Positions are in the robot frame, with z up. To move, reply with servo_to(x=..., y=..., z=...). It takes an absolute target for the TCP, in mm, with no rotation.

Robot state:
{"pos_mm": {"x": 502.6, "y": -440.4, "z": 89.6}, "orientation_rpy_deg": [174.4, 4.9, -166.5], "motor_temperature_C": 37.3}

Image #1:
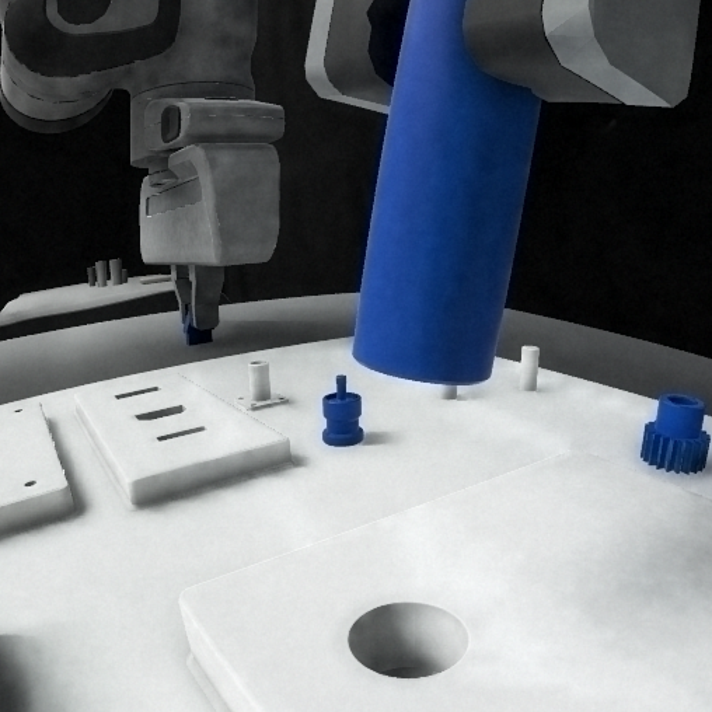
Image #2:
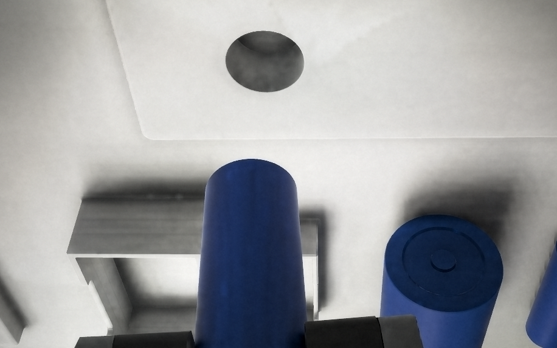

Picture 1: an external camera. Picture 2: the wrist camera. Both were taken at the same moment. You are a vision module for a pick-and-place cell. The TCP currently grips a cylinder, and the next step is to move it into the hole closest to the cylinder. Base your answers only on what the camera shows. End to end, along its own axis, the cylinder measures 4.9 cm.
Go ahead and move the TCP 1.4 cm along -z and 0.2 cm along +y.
servo_to(x=502.6, y=-438.4, z=75.6)

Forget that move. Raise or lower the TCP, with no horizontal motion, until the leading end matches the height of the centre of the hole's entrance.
servo_to(x=502.6, y=-440.4, z=51.9)

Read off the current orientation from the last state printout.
[174.4, 4.9, -166.5]
